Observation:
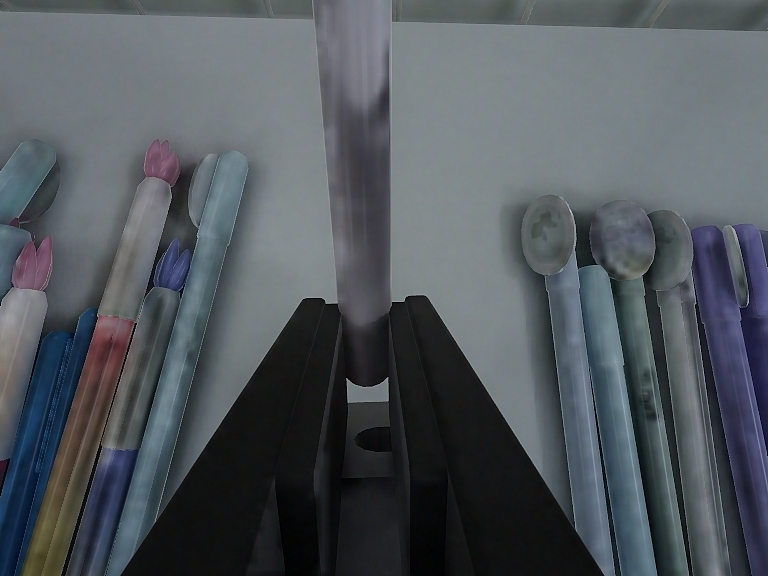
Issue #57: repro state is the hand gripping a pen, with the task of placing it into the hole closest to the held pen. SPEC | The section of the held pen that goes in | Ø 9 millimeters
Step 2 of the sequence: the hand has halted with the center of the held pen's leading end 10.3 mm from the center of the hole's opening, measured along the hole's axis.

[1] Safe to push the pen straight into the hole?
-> No. Tilt the pen's tail end 25° away from the camera, pivoting on its leading end. Move the pen 2.5 mm right and 4.7 mm toward the camera. Then push it straight in.
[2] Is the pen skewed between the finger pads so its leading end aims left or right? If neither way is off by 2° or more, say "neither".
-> neither
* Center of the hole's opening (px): [383, 438]
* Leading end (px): [367, 373]
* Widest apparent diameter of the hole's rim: 59 px
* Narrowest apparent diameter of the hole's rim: 25 px
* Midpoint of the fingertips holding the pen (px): [366, 358]
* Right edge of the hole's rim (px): [412, 437]
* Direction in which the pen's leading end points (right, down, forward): [0.01, 0.88, 0.48]
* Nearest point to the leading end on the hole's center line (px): [381, 380]
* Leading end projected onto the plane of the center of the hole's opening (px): [369, 427]
